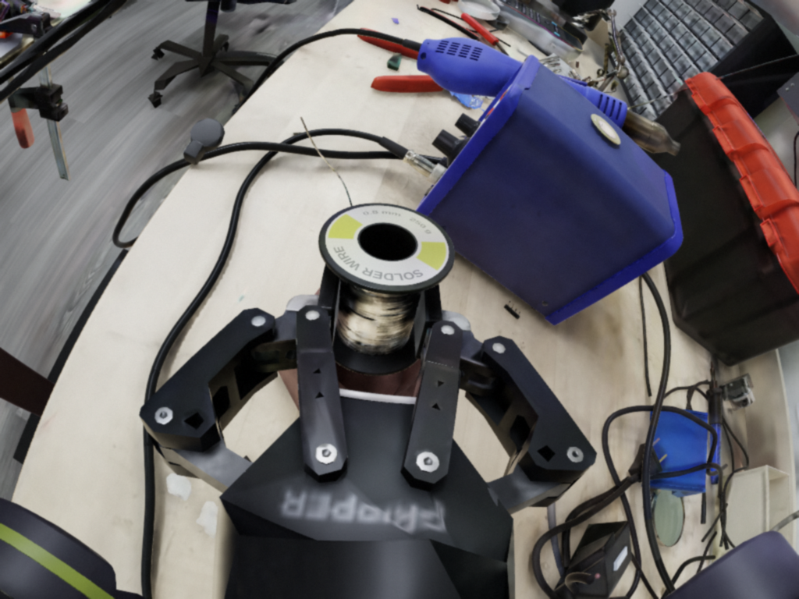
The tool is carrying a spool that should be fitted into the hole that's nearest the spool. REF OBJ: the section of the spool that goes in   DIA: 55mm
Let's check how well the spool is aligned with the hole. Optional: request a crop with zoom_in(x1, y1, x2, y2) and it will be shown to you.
zoom_in(170, 80, 590, 500)
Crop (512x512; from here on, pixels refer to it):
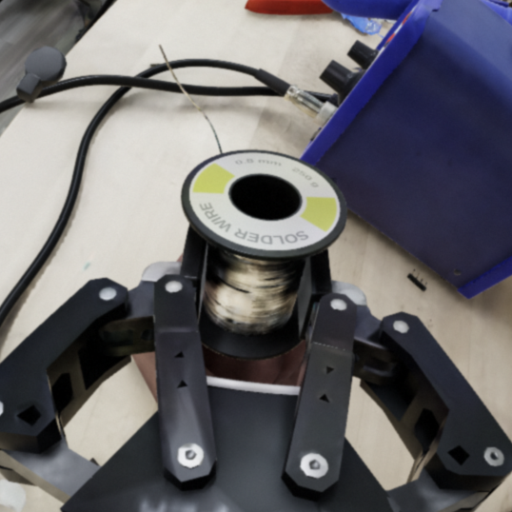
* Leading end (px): x=247, y=302
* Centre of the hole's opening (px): x=249, y=322
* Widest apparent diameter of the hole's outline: 134 px
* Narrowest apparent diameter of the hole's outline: 117 px
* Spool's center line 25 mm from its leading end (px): x=254, y=259
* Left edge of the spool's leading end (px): x=178, y=302
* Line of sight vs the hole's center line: 28 degrees
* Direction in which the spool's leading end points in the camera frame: [-0.15, 0.68, 0.71]
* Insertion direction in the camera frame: [-0.40, 0.42, 0.82]
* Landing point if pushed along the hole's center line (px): x=238, y=312
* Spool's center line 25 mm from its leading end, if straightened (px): x=271, y=277

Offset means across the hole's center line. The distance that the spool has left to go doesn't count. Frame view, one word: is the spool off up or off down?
up

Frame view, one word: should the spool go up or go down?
down

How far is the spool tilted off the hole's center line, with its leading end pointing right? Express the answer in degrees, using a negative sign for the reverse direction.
14

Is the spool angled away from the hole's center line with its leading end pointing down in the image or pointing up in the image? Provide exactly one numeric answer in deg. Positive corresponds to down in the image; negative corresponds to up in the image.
17

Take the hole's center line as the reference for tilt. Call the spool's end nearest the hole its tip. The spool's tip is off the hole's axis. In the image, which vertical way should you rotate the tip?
Up
